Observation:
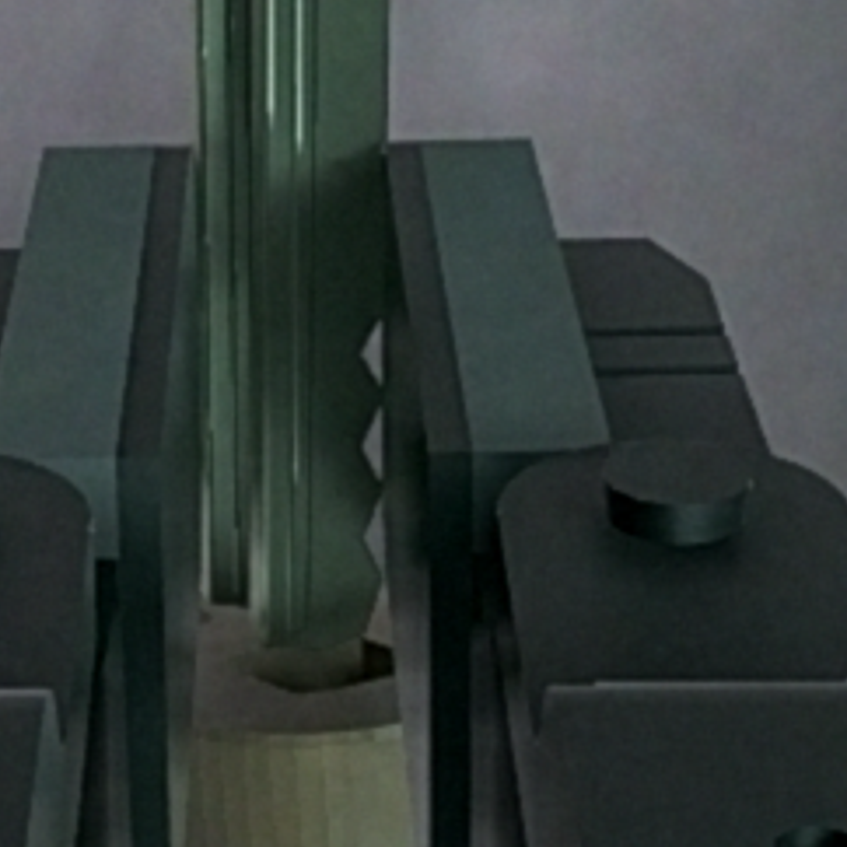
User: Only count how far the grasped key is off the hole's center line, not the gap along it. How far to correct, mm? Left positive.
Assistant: -1.8 mm
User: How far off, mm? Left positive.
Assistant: 1.8 mm
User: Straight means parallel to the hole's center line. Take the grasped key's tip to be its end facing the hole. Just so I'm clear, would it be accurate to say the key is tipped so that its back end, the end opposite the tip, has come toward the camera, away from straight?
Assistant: Yes
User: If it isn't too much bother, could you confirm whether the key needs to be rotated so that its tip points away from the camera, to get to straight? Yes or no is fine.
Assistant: No
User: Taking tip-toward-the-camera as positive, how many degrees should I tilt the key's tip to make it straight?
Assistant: 15 degrees
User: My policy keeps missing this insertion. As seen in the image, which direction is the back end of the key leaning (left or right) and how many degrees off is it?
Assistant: Right, 4 degrees
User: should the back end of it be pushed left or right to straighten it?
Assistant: left
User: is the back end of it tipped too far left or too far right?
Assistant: right
